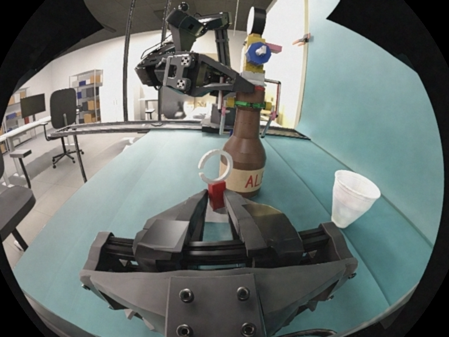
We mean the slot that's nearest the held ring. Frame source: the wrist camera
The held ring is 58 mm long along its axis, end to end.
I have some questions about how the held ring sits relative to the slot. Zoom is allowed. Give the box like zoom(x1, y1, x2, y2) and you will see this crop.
zoom(150, 140, 250, 240)
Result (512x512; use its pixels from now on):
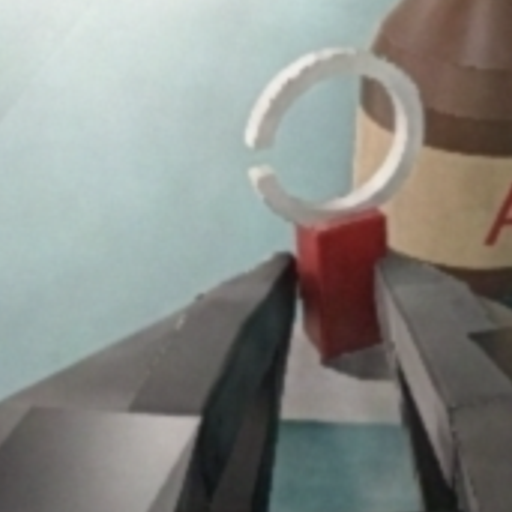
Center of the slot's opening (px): (392,361)
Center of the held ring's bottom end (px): (346,338)
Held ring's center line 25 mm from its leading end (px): (341,227)
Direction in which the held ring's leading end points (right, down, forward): [0.02, 0.90, 0.44]
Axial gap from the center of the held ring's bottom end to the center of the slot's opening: 8 mm
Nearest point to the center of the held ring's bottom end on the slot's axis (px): (395,331)
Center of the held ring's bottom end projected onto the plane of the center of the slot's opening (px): (344,368)
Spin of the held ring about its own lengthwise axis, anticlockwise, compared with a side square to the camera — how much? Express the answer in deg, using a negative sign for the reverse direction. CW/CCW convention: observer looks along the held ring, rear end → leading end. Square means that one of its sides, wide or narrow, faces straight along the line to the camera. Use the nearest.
24
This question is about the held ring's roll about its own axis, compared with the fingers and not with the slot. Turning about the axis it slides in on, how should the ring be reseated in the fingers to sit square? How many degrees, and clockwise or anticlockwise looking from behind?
24 degrees clockwise
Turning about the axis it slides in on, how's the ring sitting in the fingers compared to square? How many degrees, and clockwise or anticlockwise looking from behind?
24 degrees anticlockwise
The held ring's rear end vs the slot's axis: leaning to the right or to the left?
Left
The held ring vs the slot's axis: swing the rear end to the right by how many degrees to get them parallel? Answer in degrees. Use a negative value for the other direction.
5
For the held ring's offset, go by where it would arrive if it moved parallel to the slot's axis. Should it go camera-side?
No.
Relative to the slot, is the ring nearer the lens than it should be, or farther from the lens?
Nearer
